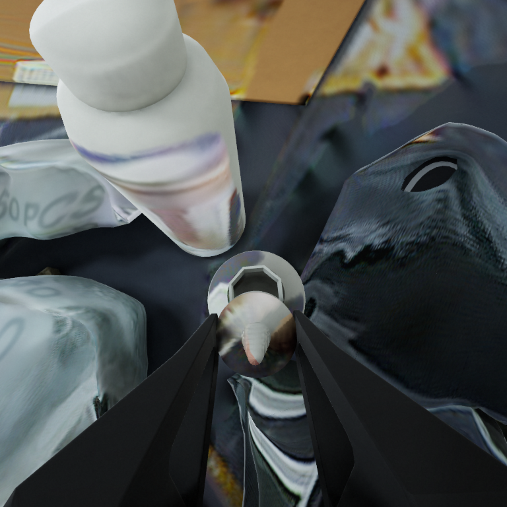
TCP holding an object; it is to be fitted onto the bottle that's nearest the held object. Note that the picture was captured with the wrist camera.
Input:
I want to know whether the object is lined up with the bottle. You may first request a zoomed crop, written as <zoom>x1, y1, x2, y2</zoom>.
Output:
<zoom>160, 220, 400, 460</zoom>
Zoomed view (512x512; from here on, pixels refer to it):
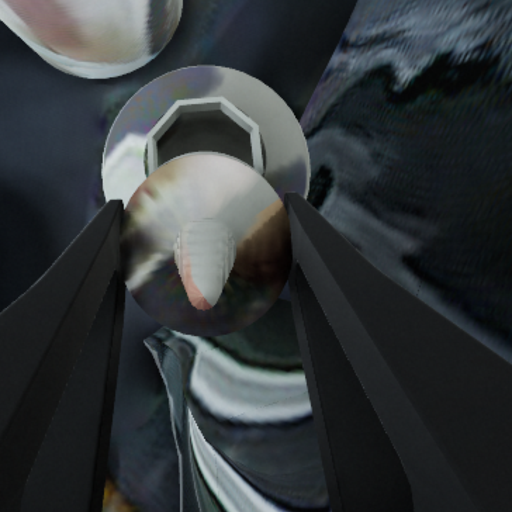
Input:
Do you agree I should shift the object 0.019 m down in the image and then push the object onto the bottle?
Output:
No. That move goes the wrong way. Swing the object's back end 11.0° up in the image, pivoting on its leading end. Move the object 0.019 m up in the image. Then slide it straight on.
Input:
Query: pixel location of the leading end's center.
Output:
[205, 230]
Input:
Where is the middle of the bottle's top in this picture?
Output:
[204, 153]
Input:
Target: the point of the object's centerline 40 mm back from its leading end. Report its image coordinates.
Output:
[203, 292]
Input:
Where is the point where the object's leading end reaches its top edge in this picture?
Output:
[205, 151]
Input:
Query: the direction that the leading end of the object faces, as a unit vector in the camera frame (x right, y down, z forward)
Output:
[0.02, 0.09, 1.00]
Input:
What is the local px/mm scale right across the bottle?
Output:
3.9
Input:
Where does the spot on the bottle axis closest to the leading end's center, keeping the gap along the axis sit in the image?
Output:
[204, 151]
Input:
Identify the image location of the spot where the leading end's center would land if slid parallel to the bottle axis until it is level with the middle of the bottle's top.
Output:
[205, 229]
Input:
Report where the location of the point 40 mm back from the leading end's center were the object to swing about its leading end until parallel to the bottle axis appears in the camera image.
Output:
[204, 240]
